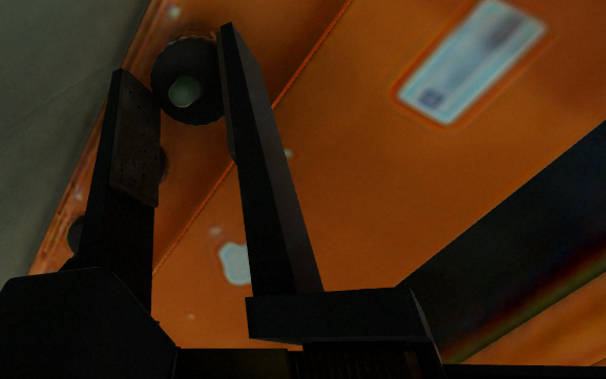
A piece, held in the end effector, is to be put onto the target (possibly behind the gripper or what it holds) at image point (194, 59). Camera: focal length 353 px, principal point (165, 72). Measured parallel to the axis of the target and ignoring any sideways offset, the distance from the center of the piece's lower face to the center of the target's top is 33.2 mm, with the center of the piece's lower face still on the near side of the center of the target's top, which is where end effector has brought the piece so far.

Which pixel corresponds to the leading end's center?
(197, 78)

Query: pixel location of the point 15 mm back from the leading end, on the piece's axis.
(186, 89)

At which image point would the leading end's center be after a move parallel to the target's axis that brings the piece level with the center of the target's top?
(213, 56)

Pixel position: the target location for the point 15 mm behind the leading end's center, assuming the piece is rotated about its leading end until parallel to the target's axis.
(188, 91)

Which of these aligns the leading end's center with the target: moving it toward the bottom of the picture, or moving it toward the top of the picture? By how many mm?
2.4 mm down

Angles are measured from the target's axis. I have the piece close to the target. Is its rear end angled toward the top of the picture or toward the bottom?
Top

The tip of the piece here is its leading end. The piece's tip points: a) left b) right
b

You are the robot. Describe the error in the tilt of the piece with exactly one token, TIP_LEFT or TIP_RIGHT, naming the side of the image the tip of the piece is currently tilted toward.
TIP_RIGHT
